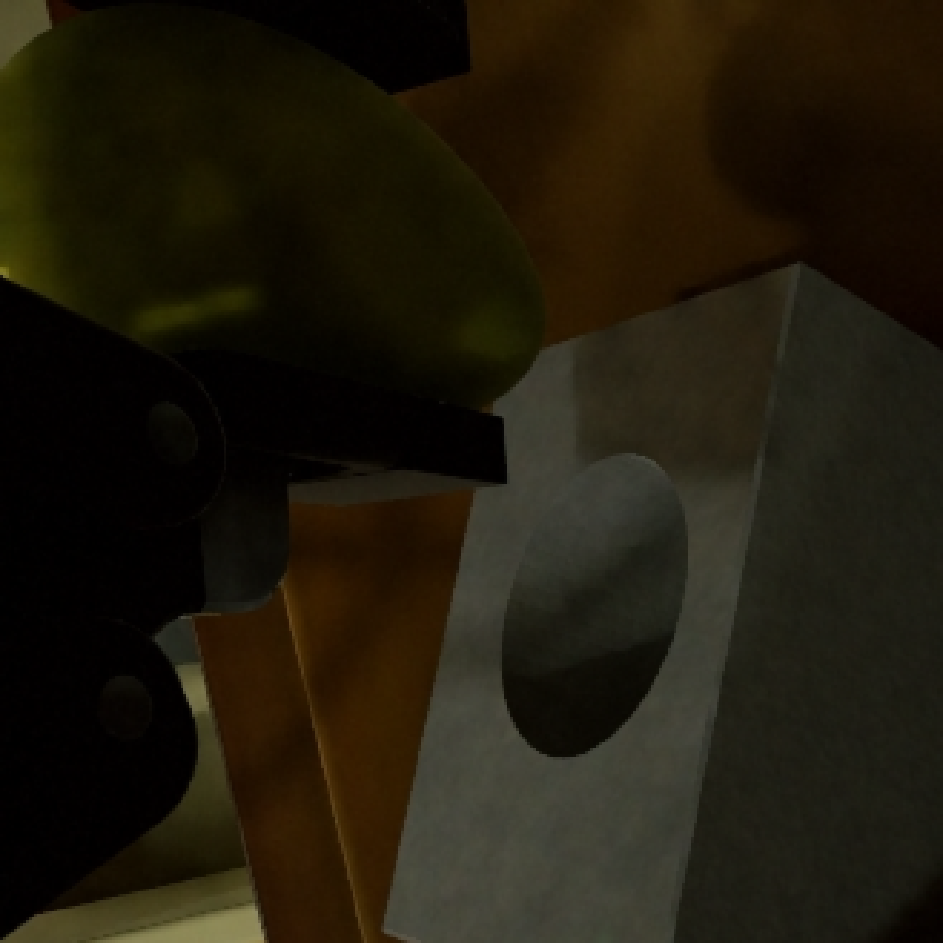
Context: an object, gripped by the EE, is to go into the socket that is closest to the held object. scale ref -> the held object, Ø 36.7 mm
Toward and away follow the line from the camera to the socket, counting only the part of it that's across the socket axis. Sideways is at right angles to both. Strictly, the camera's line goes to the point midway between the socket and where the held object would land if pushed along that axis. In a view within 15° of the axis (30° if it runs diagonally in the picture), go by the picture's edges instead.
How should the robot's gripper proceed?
Tilt the object's back end 7° toward the top of the picture, pivoting on its leading end. Move the object 26.3 mm toward the bottom of the picture and 1.1 mm further from the camera. Then slide it straight in.

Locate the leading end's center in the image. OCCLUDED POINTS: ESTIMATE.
(534,337)

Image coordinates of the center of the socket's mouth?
(586,604)

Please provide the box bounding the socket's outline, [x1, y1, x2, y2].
[501, 453, 688, 757]

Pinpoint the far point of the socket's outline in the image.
(517,566)

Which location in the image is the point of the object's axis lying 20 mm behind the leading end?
(361,282)

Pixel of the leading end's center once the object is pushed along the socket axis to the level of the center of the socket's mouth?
(668,401)

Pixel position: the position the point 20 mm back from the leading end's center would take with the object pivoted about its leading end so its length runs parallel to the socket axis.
(366,256)
